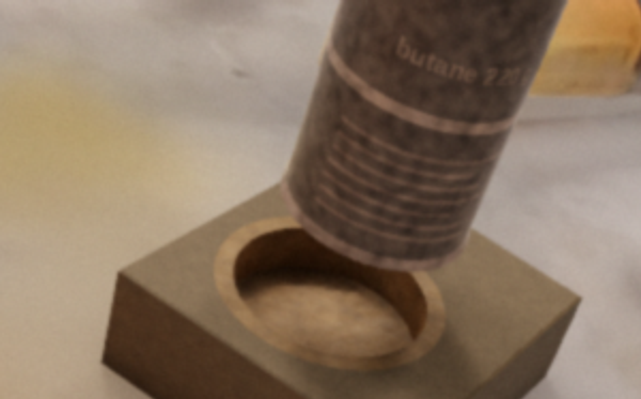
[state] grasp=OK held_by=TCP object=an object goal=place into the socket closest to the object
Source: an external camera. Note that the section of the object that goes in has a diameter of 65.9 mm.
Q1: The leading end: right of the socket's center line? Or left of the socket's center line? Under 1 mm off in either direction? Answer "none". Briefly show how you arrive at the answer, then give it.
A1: Leading end at [375, 210], socket at [332, 289]
Gap along the axis ≈ 35.5 mm
Pushed straight in, it lands at [348, 290]
Its miss has a component of 16.3 px right
Scale that way ≈ 2.85 px/mm
Offset = 16.3 / 2.85 = 5.7 mm
So: Right
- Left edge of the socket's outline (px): [236, 257]
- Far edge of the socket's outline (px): [349, 235]
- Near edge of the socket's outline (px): [312, 349]
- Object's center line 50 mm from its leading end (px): [421, 84]
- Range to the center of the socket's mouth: 49.3 cm
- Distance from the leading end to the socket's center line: 6.2 mm
